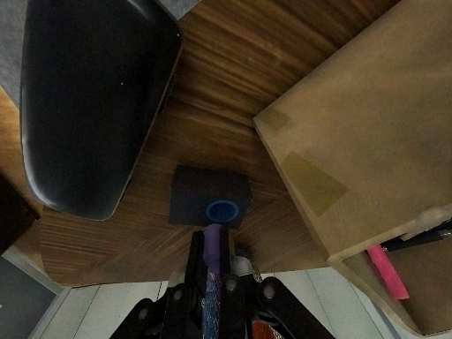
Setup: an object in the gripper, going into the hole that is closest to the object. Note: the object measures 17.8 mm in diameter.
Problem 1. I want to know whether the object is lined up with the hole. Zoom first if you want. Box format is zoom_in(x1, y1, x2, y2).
zoom_in(160, 160, 280, 280)
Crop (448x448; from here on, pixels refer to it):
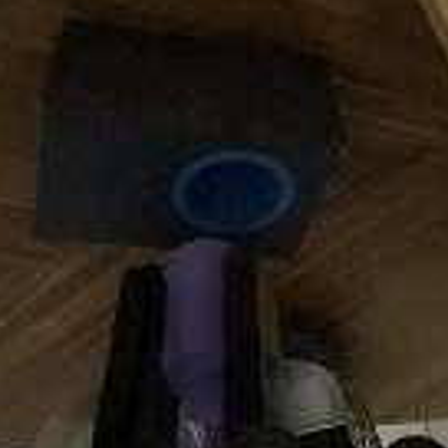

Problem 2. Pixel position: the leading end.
(207,261)

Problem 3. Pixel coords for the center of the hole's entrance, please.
(233,194)

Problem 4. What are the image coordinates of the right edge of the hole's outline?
(282,191)

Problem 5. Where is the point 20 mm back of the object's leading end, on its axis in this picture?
(206,346)

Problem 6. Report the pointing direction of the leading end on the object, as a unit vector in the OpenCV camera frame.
[-0.04, -0.54, 0.84]

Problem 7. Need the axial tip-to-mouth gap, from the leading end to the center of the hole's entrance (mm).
9

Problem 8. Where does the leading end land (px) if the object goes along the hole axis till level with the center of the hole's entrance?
(206,229)

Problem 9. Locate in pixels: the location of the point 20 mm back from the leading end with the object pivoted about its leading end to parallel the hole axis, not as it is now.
(209,348)

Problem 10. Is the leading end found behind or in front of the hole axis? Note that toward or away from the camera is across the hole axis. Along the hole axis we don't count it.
behind

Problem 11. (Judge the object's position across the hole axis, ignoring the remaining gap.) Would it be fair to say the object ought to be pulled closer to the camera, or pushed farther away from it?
pulled

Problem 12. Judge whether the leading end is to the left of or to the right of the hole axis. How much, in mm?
6 mm left

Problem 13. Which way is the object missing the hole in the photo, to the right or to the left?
It's missing it to the left.
